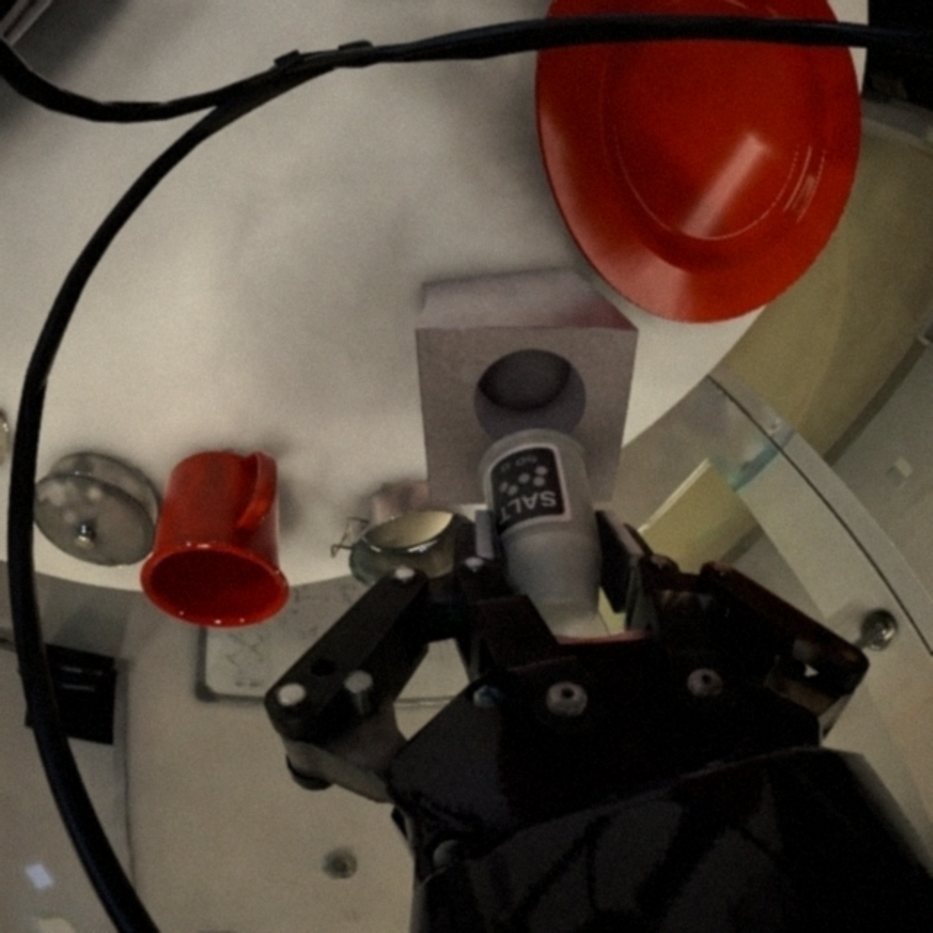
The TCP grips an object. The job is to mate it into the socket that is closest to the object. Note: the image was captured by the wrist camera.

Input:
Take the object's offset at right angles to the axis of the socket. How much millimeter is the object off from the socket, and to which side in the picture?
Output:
4.2 mm to the left
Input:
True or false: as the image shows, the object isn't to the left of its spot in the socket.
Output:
False
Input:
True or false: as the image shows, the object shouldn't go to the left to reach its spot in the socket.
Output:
True
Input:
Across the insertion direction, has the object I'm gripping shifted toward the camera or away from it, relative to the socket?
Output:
It has shifted away from the camera.
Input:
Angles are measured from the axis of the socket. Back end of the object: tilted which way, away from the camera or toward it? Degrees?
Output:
Away from the camera, 8°
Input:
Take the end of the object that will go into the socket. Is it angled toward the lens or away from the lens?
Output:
Toward the lens
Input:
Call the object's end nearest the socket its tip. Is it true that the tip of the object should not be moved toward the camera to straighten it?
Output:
Yes
